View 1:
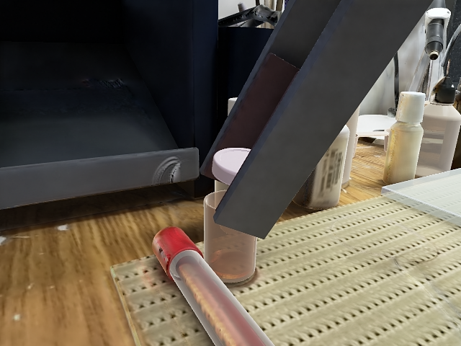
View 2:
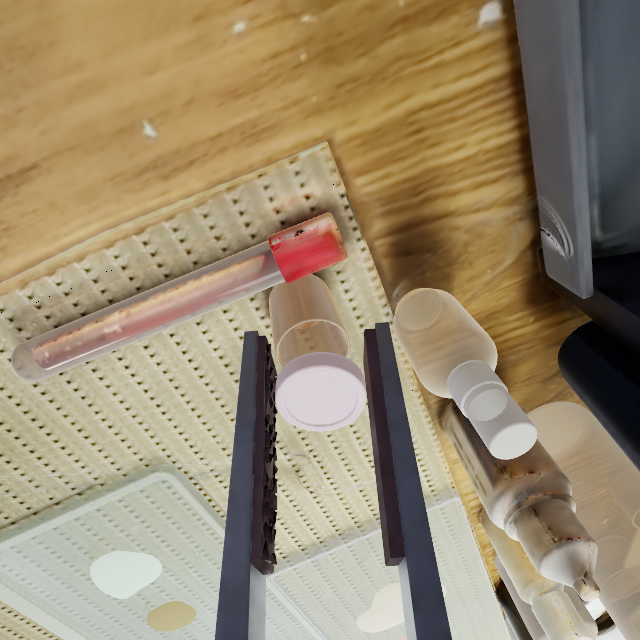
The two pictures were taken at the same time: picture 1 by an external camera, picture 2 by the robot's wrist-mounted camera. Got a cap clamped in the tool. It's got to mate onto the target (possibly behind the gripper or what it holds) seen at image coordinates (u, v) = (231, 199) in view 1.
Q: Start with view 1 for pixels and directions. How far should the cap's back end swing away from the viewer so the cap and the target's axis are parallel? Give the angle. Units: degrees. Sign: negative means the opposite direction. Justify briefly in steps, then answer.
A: If it were straight, the cap would be seen about 71° from end-on
It's seen about 63° from end-on
Its back end leans 71 - 63 = 8° toward the viewer, so its leading end points away from the viewer
Answer: 8

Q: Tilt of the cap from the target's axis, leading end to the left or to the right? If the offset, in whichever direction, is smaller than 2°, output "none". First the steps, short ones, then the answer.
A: Leading end at (242, 173)
10 mm back along its center line: (246, 149)
If it were straight, that would be at (243, 147)
The difference has a component of 3.0 px to the right
At about 2.74 px/mm, that's 3.0 / 2.74 = 1.1 mm
Its back end leans asin(1.1 / 10) = 6° that way, so its leading end points to the left
Answer: Left

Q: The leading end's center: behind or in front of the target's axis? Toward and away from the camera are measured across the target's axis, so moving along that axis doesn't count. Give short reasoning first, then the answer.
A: View 1: leading end at (242, 173), target at (231, 199)
View 2: leading end at (320, 385), target at (313, 351)
Let g be the gap along the axis, d the offset away from view 1's camera, and s the offset to the right in view 1
s ≈ 4.0 mm
In view 1 it looks 9.9 mm out along the axis: 0.92 g + 0.39 d - 0.01 s = 9.9
In view 2 it looks -0.7 mm across the axis (right is positive): 0.93 d - 0.37 s = -0.7
Solving: g = 10.4 mm, d = 0.8 mm
Answer: Behind

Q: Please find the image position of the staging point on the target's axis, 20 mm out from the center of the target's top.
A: (232, 149)

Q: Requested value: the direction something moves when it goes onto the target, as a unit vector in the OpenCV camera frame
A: [-0.02, 0.95, 0.32]

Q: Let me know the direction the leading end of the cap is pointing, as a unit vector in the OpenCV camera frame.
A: [-0.12, 0.88, 0.45]

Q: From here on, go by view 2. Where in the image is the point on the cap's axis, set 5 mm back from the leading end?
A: (320, 399)

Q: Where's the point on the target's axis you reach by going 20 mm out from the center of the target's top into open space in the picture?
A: (326, 396)

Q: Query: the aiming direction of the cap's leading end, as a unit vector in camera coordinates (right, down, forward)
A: [-0.01, -0.58, 0.82]

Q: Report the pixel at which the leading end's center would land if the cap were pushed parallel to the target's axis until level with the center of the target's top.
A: (314, 363)

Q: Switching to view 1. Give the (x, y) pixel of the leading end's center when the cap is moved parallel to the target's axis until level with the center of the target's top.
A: (242, 199)

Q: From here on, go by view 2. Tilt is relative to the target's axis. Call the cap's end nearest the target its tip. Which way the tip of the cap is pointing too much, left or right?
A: It points too much to the right.

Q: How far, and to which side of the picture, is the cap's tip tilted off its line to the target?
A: 10° to the right
